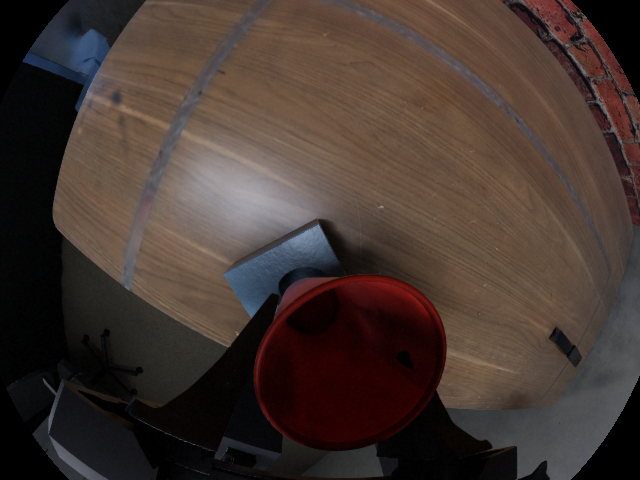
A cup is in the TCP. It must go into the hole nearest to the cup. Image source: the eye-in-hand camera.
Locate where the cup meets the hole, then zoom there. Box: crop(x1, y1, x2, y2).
crop(150, 130, 500, 480)
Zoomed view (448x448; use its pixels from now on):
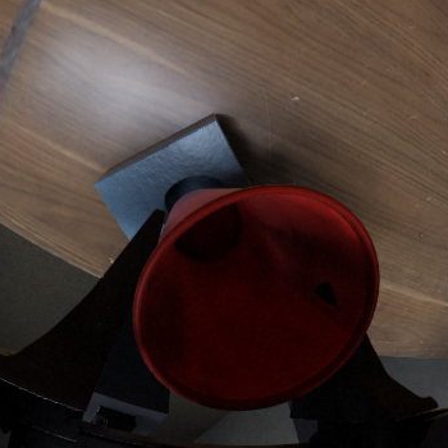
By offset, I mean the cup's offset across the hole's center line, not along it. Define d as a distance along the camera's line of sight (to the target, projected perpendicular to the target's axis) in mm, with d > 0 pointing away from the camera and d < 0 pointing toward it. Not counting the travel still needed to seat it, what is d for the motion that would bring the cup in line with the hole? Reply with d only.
-4.2
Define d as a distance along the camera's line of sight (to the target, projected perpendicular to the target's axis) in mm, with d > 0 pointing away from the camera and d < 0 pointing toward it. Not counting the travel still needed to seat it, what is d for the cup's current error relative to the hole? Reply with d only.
4.2
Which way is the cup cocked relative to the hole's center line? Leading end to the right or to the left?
left
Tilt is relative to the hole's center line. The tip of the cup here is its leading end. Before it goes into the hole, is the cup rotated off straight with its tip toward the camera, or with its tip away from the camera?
It's rotated with its tip away from the camera.
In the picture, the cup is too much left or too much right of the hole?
Too much right
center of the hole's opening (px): (200, 212)
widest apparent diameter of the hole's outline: 78 px
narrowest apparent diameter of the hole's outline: 70 px
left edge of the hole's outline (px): (161, 213)
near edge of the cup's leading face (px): (202, 188)
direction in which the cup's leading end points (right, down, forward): [-0.17, 0.07, 0.98]
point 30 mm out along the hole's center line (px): (200, 231)
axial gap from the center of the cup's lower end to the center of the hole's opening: 11.7 mm
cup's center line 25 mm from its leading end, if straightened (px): (205, 242)
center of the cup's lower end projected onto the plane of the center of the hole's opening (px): (204, 217)
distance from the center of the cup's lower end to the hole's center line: 5.0 mm
